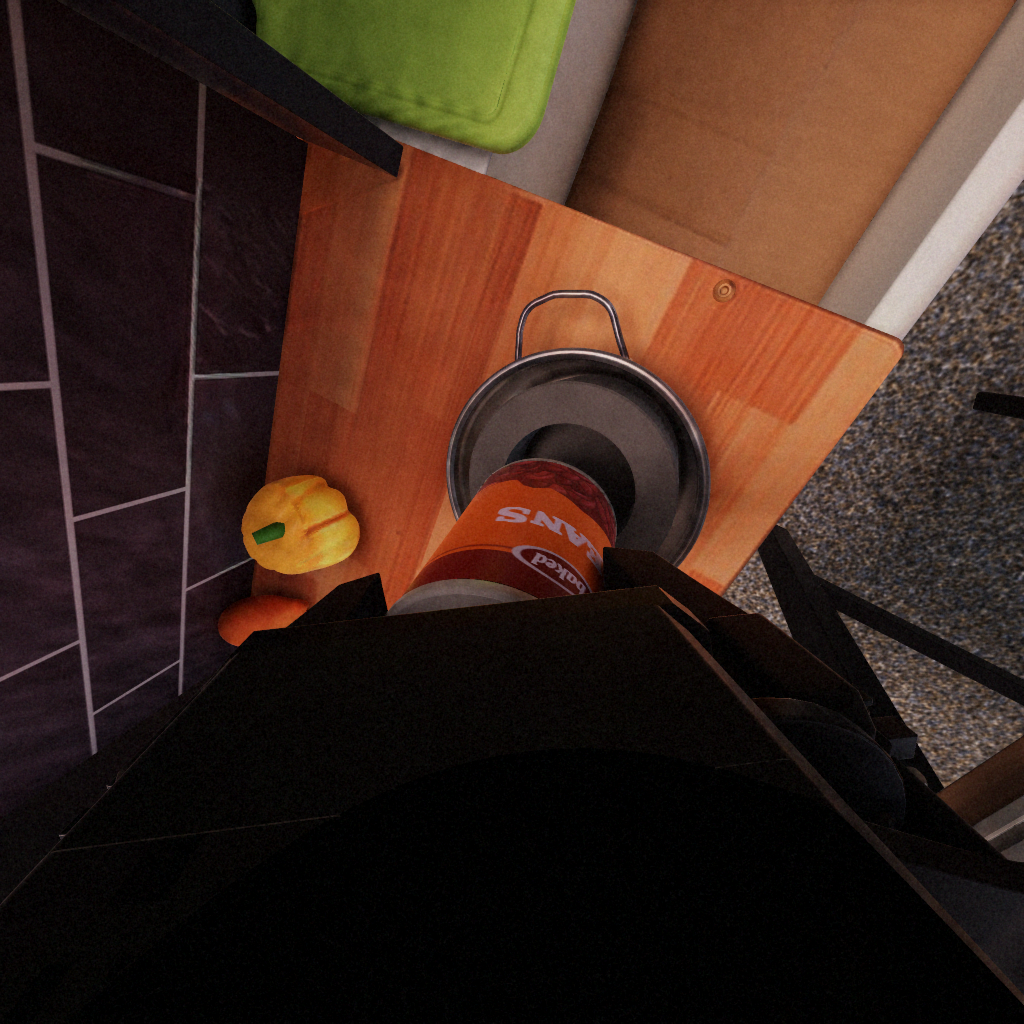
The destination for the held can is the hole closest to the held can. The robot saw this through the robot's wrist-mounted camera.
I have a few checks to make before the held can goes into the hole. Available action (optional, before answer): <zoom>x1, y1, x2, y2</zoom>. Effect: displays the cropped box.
<zoom>400, 360, 690, 650</zoom>
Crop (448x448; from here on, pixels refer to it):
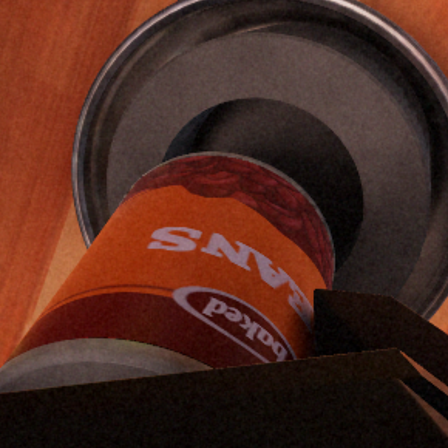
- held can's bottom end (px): (219, 256)
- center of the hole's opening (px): (254, 203)
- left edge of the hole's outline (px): (156, 193)
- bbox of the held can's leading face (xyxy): [113, 150, 334, 348]
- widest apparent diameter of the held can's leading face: 225 px
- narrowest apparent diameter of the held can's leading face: 193 px
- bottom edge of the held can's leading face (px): (219, 347)
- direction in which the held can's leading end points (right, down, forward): [0.24, -0.45, 0.86]
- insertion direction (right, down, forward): [0.34, -0.32, 0.88]
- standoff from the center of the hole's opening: 17.2 mm
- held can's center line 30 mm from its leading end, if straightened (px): (167, 323)
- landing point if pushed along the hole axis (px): (241, 229)
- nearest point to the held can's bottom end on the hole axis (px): (234, 228)
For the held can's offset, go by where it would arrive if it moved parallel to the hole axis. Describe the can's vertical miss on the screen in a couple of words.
Too far down
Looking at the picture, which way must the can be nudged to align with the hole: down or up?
Up
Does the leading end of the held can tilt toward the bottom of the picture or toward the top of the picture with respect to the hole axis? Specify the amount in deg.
up, 7.3 degrees
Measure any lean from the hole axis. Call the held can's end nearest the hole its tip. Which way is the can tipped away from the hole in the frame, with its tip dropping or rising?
rising
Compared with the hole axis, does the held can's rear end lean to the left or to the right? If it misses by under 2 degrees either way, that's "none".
right
